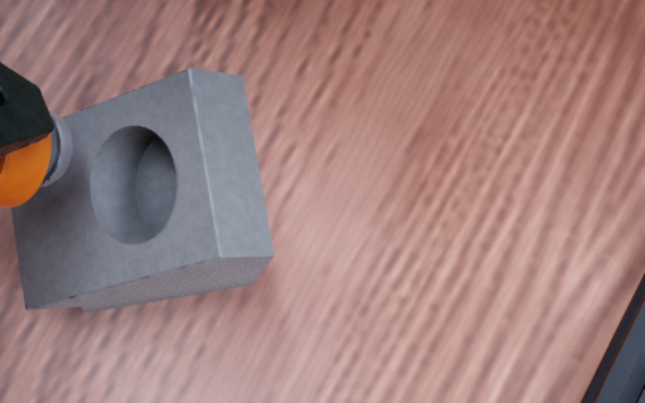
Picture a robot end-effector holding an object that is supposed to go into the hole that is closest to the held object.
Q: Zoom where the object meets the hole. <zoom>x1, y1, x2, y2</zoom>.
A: <zoom>0, 20, 340, 360</zoom>
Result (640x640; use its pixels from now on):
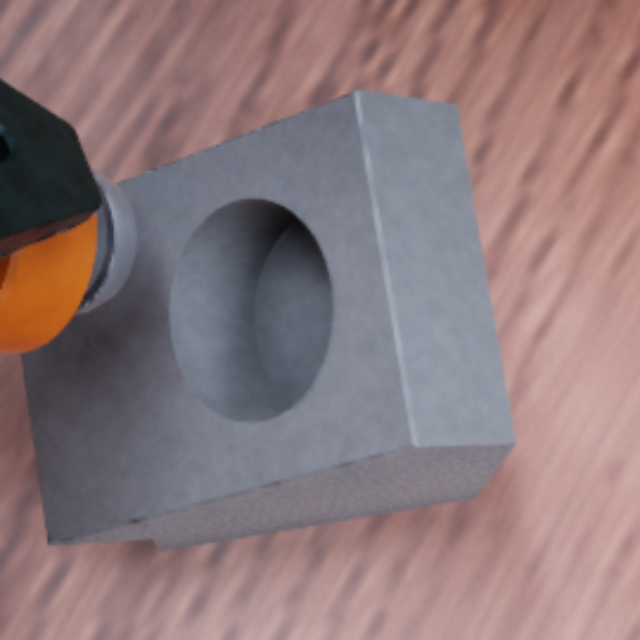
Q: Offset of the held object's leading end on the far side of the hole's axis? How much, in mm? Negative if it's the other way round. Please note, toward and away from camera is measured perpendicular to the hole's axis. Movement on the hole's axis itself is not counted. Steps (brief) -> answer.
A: Leading end at [93, 240], hole at [249, 310]
Gap along the axis ≈ 26.1 mm
Pushed straight in, it lands at [225, 249]
Its miss has a component of 26.5 px farther from the camera
Scale that way ≈ 4.88 px/mm
Offset = 26.5 / 4.88 = 5.4 mm
Answer: 5.4
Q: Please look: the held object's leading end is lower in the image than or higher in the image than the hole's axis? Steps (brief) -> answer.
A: Leading end at [93, 240], hole at [249, 310]
Gap along the axis ≈ 26.1 mm
Pushed straight in, it lands at [225, 249]
Its miss has a component of 60.1 px up in the image
Scale that way ≈ 6.72 px/mm
Offset = 60.1 / 6.72 = 8.9 mm
Answer: Higher
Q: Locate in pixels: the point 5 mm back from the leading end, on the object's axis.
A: [66, 238]
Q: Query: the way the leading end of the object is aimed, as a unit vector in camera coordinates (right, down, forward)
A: [0.59, 0.02, 0.81]
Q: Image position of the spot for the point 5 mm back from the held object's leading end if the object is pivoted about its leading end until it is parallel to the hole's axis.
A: [66, 239]
